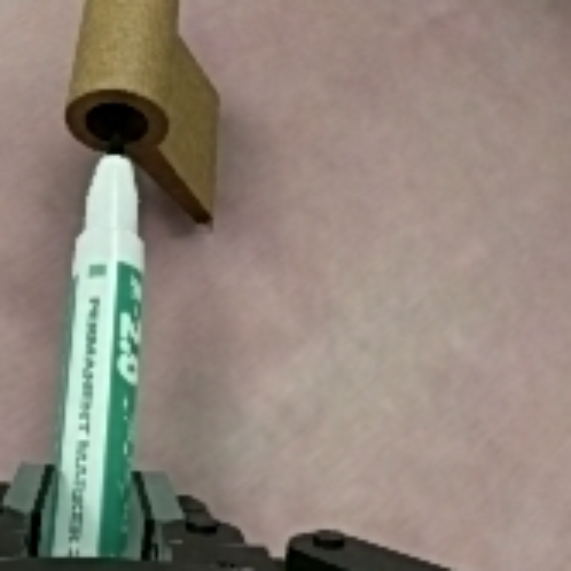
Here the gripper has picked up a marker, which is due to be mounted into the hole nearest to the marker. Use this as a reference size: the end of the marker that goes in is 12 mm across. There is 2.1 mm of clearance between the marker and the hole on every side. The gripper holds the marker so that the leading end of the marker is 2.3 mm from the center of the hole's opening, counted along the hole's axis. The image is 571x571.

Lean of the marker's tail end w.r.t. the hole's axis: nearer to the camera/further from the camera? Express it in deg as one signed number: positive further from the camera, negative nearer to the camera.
0
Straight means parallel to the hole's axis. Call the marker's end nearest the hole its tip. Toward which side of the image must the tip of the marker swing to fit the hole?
Right
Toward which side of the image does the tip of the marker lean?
Left
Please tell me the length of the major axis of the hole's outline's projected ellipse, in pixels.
65 px
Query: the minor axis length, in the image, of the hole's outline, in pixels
40 px
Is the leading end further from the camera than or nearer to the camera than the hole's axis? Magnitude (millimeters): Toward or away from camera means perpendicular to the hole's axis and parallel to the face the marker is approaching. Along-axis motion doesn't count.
Further, 1.6 mm
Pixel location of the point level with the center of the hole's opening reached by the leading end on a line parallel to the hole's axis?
(117, 127)
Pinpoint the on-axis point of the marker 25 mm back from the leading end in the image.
(111, 221)
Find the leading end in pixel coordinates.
(116, 135)
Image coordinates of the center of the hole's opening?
(116, 123)
